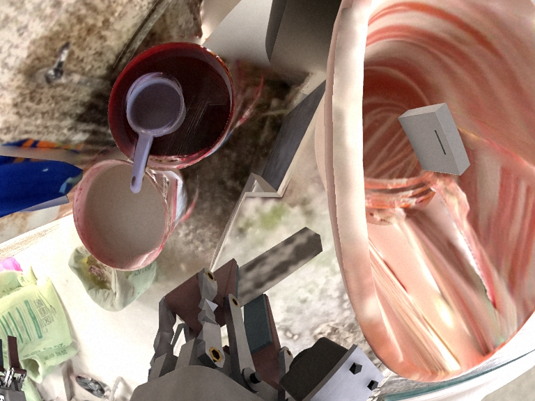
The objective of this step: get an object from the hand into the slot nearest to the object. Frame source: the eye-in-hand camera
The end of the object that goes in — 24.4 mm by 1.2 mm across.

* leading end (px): (320, 235)
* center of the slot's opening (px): (440, 142)
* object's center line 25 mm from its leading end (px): (292, 254)
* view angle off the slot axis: 50.7 deg
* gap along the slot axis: 137.0 mm
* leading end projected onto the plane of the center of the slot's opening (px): (437, 136)
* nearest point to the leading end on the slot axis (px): (324, 241)
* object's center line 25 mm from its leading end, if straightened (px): (292, 255)
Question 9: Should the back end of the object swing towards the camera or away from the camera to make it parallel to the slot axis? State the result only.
towards
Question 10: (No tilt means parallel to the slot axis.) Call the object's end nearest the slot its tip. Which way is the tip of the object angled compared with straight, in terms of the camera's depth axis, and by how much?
Toward the camera, 3.5°
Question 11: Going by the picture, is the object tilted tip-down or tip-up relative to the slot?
tip-down
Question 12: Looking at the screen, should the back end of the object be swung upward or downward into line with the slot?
downward
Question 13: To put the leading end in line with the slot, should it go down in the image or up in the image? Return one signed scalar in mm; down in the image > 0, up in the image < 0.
5.8
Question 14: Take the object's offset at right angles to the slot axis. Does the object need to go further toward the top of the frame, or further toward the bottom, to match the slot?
Further toward the bottom
